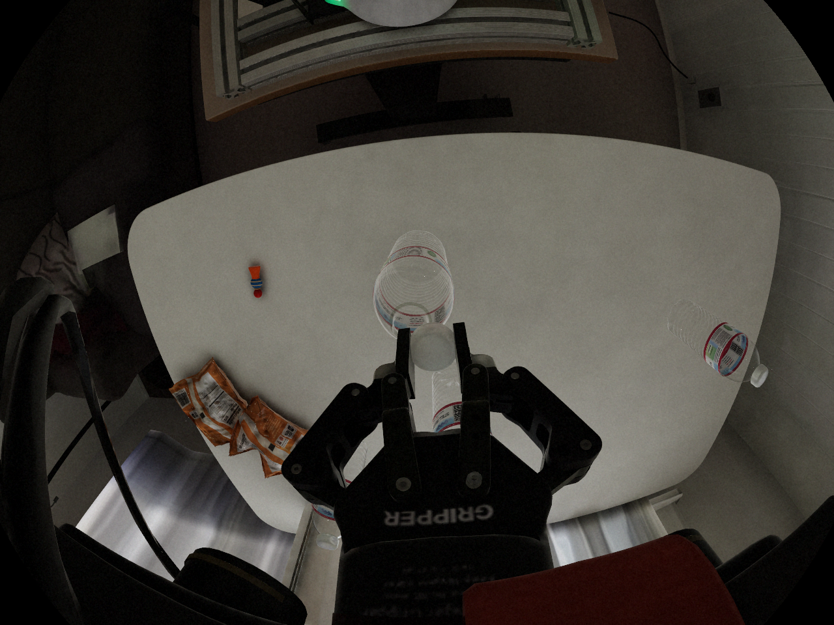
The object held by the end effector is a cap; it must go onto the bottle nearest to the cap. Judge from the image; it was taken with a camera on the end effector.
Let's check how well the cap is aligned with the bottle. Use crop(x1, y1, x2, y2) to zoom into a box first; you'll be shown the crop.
crop(370, 260, 490, 380)
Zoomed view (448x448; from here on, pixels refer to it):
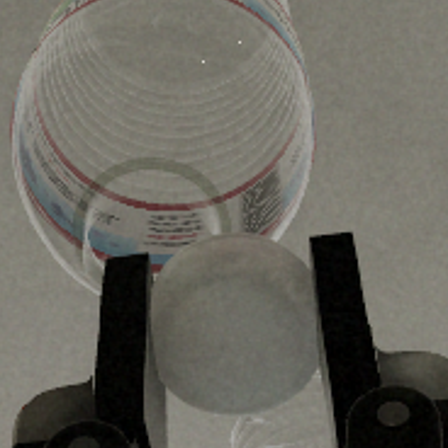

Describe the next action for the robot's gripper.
Swing the cap's rear end 6° away from the camera, pivoting on its leading end. Move the cap 14.0 mm left and 5.9 mm towards the camera. Then guide it straight on.

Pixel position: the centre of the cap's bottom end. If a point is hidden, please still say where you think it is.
x=235, y=313

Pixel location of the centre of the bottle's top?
x=149, y=258

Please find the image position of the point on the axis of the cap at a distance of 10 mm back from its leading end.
x=235, y=338

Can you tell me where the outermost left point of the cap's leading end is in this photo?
x=147, y=312

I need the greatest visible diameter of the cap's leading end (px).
175 px

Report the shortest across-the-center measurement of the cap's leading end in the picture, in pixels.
160 px

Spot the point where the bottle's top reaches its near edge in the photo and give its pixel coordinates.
x=149, y=196

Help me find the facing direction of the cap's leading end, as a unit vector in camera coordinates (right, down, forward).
[0.03, -0.29, 0.96]

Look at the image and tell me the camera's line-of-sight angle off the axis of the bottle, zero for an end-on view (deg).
26°

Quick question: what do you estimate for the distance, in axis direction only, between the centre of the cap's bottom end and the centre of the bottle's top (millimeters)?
8.2 mm

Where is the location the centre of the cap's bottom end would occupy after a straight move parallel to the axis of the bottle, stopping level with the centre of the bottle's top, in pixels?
x=233, y=290
